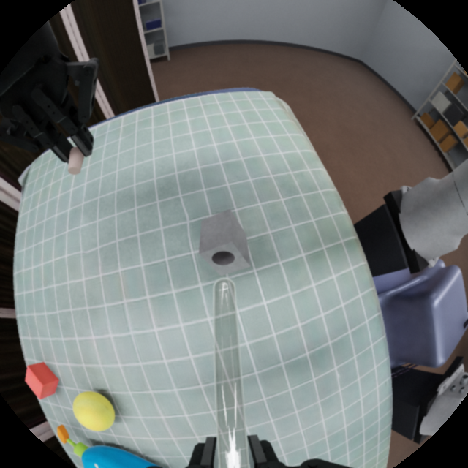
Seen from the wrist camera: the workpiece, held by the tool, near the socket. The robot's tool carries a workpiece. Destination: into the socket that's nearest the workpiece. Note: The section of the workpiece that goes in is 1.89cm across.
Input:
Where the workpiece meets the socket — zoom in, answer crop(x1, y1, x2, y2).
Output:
crop(160, 220, 310, 370)
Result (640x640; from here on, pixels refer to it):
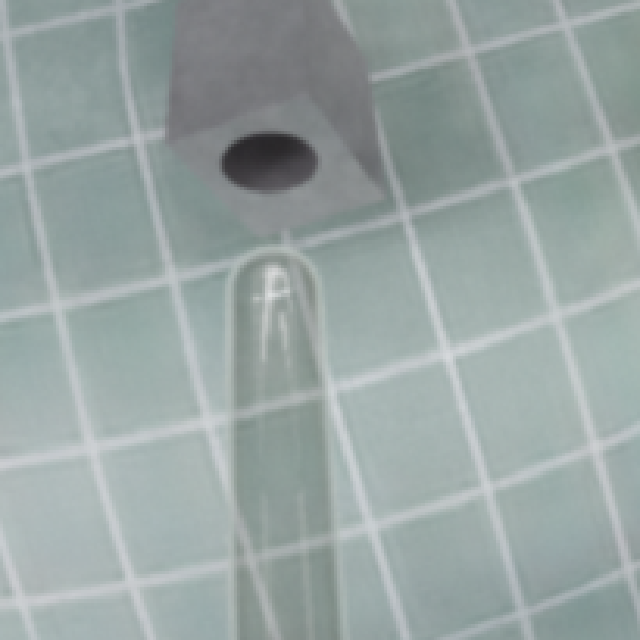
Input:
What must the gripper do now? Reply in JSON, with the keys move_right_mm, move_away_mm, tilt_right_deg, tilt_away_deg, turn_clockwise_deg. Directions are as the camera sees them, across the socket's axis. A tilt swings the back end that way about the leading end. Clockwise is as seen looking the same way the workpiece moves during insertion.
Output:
{"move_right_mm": 0.1, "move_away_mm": -2.2, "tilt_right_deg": 0, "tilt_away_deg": 0, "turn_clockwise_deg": 0}
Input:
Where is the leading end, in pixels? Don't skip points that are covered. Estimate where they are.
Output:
[272, 252]
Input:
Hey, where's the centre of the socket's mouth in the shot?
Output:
[269, 164]
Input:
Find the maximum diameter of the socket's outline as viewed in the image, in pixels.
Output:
98 px
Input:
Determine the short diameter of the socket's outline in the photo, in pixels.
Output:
59 px
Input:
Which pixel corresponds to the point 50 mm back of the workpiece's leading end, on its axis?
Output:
[281, 491]
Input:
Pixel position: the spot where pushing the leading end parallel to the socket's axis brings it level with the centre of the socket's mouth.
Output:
[269, 170]
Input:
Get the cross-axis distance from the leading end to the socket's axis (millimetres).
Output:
2.2 mm
